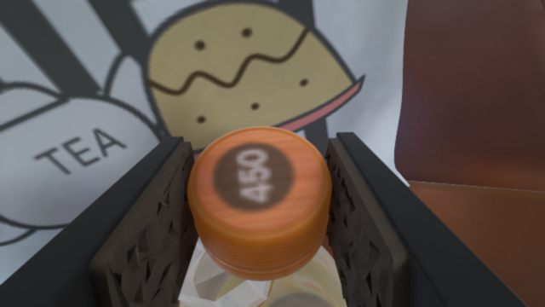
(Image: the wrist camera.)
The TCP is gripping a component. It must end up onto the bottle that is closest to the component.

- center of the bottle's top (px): x=213, y=253
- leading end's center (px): x=262, y=218
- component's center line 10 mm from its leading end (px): x=260, y=196
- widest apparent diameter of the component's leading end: 126 px
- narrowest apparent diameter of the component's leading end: 112 px
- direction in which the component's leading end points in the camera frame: [0.02, 0.64, 0.76]
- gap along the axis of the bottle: 4.0 mm
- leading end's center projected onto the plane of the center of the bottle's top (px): x=266, y=225
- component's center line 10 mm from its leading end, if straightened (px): x=252, y=199
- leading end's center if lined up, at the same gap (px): x=207, y=247
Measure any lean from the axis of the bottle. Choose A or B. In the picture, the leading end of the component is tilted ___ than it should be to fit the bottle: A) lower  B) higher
A
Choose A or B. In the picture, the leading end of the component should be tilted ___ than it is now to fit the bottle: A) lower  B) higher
B
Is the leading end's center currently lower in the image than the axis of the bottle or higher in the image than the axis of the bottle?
higher
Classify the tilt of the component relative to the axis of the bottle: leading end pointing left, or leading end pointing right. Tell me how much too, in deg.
11 degrees left
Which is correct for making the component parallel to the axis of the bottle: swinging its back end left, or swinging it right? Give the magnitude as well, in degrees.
11 degrees left
